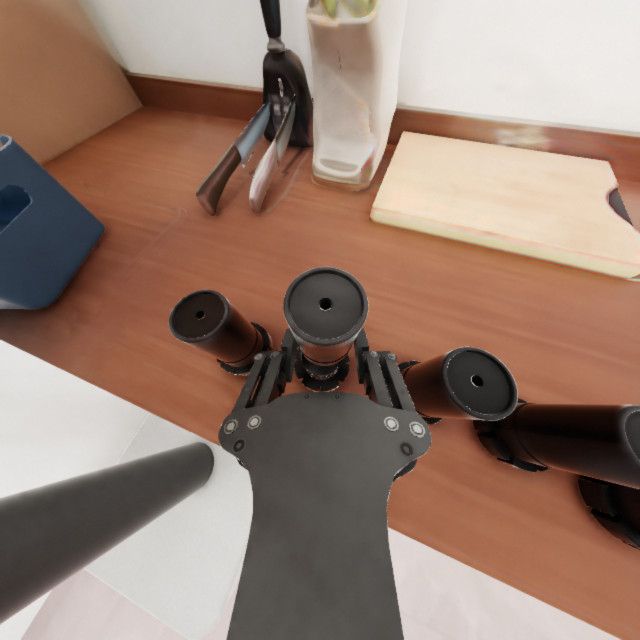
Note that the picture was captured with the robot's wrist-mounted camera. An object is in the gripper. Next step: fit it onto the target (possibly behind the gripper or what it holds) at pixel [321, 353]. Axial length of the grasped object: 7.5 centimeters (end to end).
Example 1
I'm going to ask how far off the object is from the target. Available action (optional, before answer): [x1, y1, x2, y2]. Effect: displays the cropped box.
[240, 260, 410, 430]
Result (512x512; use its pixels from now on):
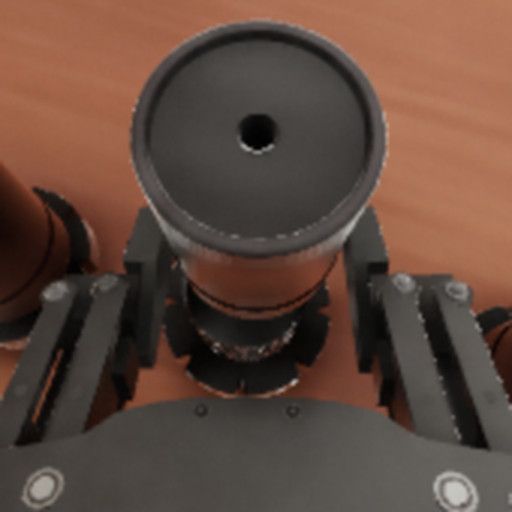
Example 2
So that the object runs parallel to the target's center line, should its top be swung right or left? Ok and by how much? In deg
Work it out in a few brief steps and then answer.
Leading end at (255, 240)
50 mm back along its center line: (256, 181)
If it were straight, that would be at (256, 159)
The difference has a component of 0.1 px left
At about 5.09 px/mm, that's 0.1 / 5.09 = 0.0 mm
Its top leans asin(0.0 / 50) = 0° that way
Final answer: 0°
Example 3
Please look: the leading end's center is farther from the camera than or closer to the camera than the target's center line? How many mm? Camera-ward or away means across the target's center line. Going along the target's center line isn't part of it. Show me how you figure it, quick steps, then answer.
Leading end at (255, 240), target at (246, 283)
Gap along the axis ≈ 6.4 mm
Pushed straight on, it lands at (255, 247)
Its miss has a component of 35.8 px farther from the camera
Scale that way ≈ 3.41 px/mm
Offset = 35.8 / 3.41 = 10.5 mm
Final answer: farther, 10.5 mm
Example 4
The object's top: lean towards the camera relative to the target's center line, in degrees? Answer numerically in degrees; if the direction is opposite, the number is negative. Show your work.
Leading end at (255, 240)
50 mm back along its center line: (256, 181)
If it were straight, that would be at (256, 159)
The difference has a component of 21.5 px closer to the camera
At about 4.59 px/mm, that's 21.5 / 4.59 = 4.7 mm
Its top leans asin(4.7 / 50) = 5° that way, so its leading end points farther from the camera
Final answer: 5
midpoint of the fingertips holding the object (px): (256, 232)
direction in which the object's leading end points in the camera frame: [0.02, 0.33, 0.94]
